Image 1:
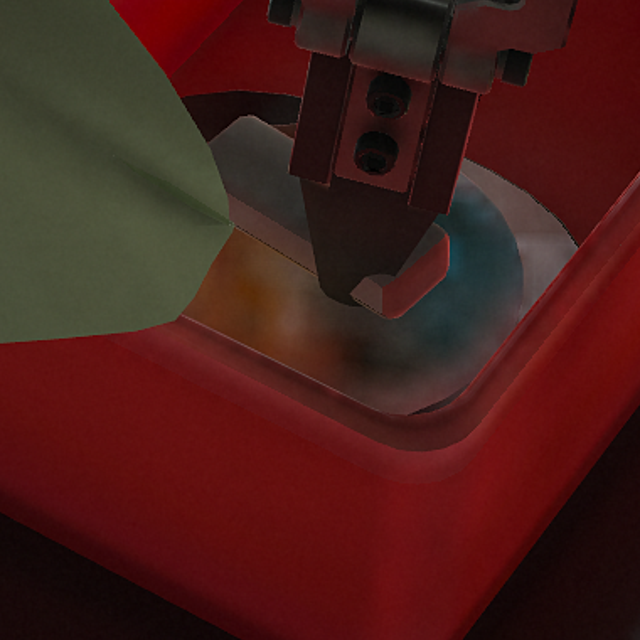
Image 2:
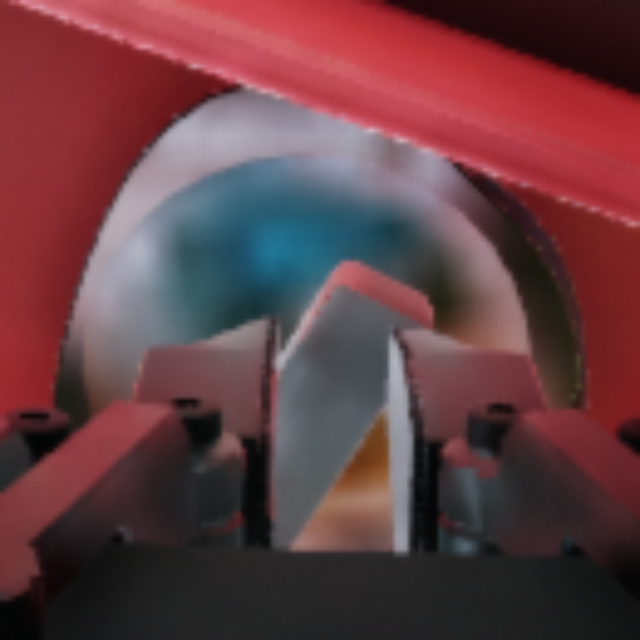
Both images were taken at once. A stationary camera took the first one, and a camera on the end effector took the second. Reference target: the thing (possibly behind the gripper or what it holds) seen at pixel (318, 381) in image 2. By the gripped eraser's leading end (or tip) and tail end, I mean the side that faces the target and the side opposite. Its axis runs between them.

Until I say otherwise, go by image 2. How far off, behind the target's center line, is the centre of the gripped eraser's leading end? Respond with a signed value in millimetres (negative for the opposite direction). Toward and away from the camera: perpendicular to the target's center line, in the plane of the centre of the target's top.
0
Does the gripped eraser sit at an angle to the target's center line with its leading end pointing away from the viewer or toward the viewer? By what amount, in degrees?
Toward, 3°
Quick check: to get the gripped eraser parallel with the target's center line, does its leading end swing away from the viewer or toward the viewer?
Away
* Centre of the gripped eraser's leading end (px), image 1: x=318, y=239
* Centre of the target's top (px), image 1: x=314, y=260
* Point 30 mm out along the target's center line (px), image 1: x=325, y=100
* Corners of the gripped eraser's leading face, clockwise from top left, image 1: x=186, y=203, x=246, y=153, x=453, y=277, x=393, y=330
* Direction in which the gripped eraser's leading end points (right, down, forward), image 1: [-0.01, 0.71, 0.70]
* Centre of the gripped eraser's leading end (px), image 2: x=315, y=391
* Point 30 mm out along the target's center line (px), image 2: x=314, y=494
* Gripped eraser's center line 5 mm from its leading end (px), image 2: x=314, y=411
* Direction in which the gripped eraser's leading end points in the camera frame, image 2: [0.07, -0.29, 0.95]
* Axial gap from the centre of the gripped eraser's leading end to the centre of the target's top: 4 mm
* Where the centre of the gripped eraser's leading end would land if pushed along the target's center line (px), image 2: x=315, y=378
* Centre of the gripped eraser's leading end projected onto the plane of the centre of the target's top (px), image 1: x=317, y=259
